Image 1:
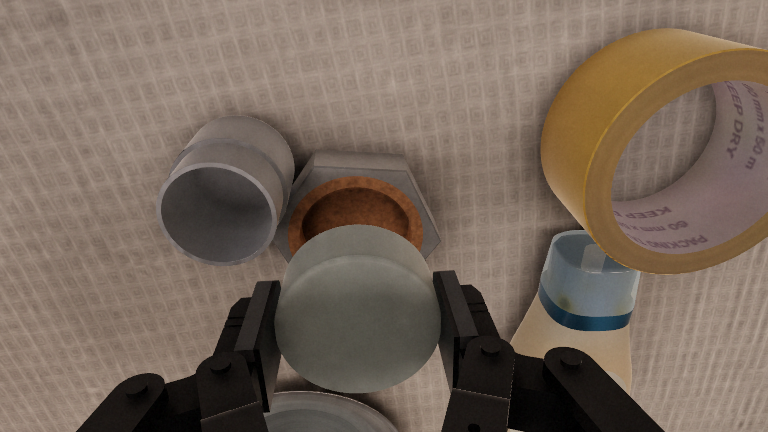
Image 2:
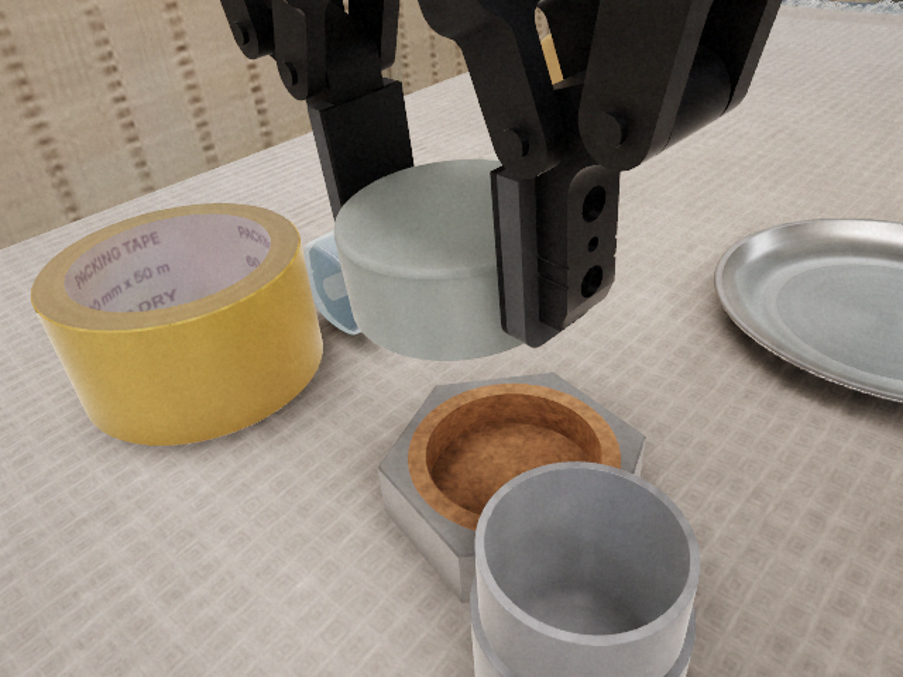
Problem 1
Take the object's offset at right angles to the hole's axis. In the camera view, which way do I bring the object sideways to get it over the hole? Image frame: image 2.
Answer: To the right
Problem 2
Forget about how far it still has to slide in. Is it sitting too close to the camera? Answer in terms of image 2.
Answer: Yes
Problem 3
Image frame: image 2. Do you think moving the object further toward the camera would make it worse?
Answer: Yes
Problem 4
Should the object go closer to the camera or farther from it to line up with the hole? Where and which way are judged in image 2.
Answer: Farther
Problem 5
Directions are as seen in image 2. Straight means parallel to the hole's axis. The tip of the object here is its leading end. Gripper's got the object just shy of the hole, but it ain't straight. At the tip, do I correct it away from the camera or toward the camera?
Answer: Toward
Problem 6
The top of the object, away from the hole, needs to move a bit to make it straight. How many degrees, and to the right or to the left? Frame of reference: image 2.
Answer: 3° to the right
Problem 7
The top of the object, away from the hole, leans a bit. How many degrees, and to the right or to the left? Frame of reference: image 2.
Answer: 3° to the left
